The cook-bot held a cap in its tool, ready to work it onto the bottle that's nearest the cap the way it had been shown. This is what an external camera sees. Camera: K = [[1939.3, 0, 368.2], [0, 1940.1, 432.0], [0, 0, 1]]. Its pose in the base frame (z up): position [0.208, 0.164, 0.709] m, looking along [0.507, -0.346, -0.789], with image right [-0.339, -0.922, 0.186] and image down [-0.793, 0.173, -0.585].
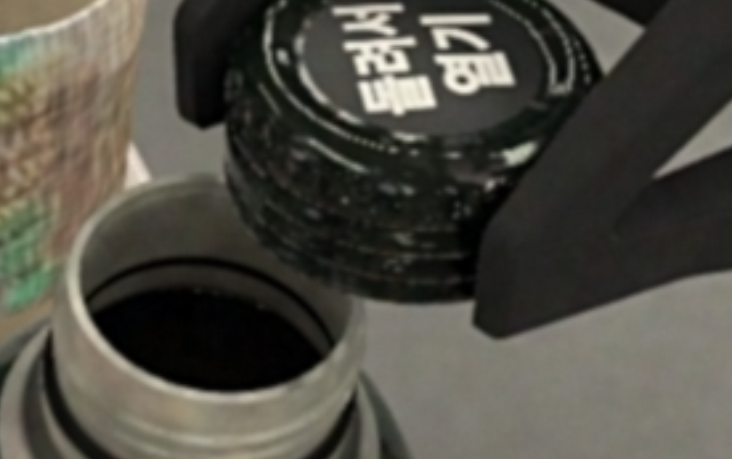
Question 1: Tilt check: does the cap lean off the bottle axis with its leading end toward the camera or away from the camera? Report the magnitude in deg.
4° toward

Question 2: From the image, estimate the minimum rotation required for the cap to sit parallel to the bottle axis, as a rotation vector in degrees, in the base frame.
[3, -7, 0]

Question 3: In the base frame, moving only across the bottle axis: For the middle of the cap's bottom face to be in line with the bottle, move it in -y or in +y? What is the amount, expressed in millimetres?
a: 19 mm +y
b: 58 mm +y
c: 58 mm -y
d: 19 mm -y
a

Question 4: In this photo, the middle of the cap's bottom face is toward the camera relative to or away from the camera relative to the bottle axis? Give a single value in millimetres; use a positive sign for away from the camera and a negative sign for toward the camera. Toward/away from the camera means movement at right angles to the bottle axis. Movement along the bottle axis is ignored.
9

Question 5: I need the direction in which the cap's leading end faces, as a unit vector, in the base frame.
[-0.11, -0.06, -0.99]

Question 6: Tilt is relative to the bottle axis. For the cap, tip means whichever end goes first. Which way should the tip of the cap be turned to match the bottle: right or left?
Left

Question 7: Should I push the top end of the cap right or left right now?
Right
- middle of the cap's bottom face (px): (404, 180)
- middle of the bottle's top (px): (218, 282)
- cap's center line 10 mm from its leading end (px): (415, 105)
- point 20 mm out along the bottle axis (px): (243, 149)
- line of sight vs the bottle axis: 41°
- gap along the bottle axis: 12 mm
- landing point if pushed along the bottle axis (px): (382, 257)
